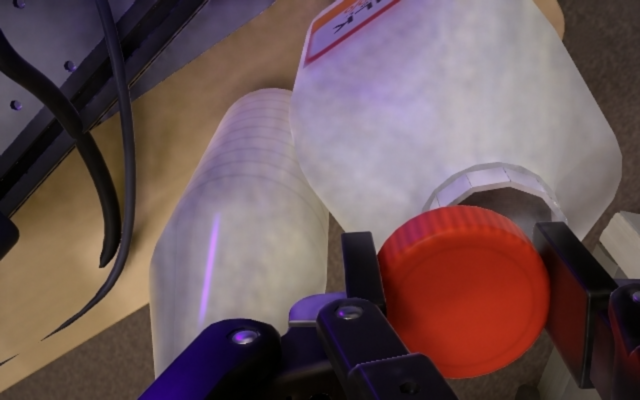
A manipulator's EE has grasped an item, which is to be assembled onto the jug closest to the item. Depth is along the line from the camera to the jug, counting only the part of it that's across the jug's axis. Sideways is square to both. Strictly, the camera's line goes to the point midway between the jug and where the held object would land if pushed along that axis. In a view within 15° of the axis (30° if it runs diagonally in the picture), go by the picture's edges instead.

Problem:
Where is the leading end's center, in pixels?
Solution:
(453, 279)
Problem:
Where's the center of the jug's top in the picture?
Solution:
(497, 247)
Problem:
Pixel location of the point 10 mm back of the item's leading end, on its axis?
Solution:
(461, 301)
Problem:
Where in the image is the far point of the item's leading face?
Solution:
(478, 343)
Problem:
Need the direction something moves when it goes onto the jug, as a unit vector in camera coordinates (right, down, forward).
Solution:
[0.02, -0.40, 0.92]
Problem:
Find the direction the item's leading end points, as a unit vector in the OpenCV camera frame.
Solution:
[0.00, -0.40, 0.92]
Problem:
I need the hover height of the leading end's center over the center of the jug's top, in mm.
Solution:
4.5 mm
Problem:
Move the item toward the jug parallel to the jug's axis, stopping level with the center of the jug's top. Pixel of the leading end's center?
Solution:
(450, 269)
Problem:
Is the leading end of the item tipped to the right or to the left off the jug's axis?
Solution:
Left
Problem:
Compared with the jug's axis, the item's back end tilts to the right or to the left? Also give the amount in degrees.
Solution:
Right, 2°
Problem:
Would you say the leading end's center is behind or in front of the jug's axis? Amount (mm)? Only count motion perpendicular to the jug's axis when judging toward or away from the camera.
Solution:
Behind, 1.7 mm
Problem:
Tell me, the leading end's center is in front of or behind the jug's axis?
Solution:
Behind
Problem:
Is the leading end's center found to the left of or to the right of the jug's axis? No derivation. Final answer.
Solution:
Left
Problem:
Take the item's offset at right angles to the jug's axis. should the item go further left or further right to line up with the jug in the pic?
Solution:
further right
